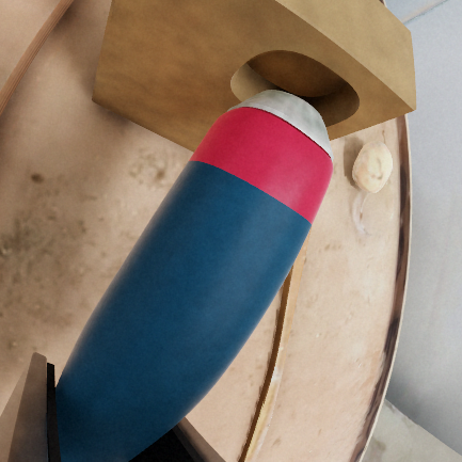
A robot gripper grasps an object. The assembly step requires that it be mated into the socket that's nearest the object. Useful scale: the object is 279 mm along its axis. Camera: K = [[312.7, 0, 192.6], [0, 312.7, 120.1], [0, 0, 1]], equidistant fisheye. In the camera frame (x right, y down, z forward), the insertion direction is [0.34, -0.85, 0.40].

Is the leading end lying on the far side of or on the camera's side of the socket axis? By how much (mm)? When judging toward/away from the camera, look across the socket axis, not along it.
Camera's side, 4.0 mm
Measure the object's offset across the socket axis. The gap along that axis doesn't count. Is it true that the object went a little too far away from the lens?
No
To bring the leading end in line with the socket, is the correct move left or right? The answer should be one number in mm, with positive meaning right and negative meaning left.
-0.4
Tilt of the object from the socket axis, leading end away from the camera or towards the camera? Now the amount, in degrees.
Towards, 6°
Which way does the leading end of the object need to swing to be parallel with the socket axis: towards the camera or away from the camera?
Away
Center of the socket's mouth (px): [293, 96]
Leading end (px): [292, 108]
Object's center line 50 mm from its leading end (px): [193, 287]
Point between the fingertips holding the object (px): [86, 415]
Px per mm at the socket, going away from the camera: 2.0
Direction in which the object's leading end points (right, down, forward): [0.51, -0.83, 0.25]
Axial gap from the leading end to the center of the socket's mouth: 6.3 mm
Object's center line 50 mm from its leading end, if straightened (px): [232, 308]
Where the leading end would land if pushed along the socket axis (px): [296, 88]
